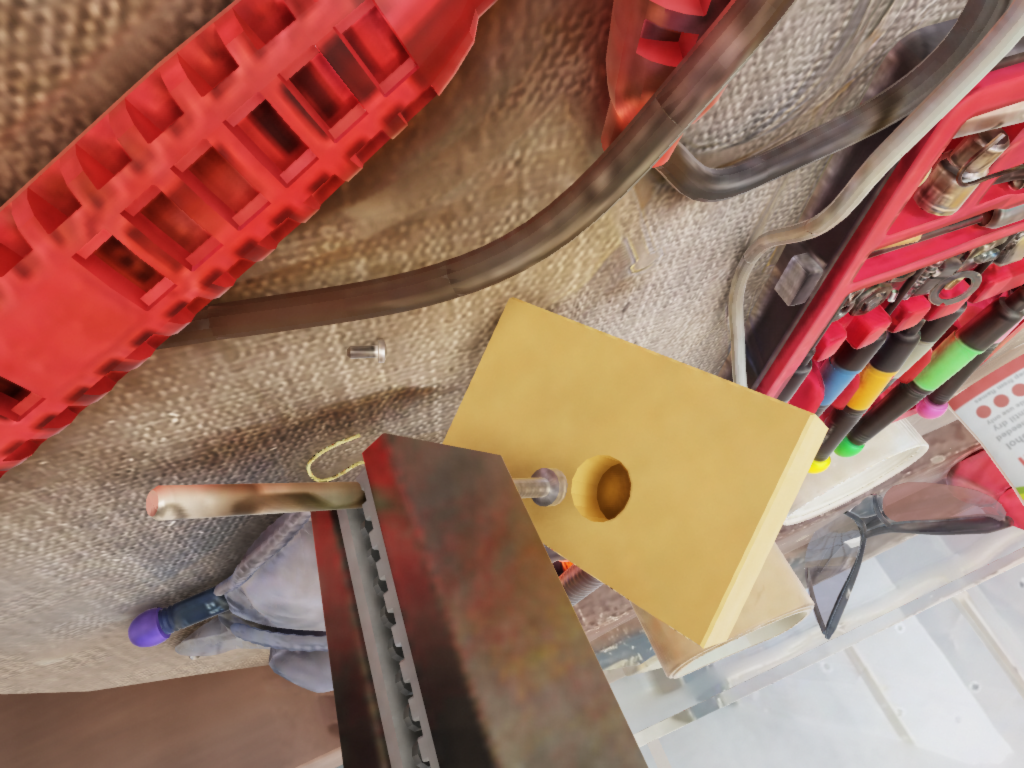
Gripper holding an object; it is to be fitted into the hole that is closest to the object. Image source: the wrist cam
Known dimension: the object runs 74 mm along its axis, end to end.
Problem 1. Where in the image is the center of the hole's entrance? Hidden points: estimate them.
(600, 488)

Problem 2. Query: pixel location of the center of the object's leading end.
(555, 486)

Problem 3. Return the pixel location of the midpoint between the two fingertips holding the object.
(415, 498)

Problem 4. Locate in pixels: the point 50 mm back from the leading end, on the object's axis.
(339, 495)

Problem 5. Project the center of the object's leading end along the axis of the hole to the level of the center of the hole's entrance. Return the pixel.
(570, 489)

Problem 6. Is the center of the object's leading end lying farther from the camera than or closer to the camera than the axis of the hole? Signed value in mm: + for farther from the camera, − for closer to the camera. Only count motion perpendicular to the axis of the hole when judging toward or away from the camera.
6

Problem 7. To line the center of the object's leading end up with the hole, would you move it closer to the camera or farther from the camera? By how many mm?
Closer, 6 mm

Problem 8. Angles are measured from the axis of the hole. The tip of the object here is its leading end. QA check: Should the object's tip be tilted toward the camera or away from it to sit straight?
The tip should be tilted 4° away from the camera.

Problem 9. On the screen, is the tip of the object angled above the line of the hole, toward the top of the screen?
Yes

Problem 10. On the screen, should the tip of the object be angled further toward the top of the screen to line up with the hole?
No
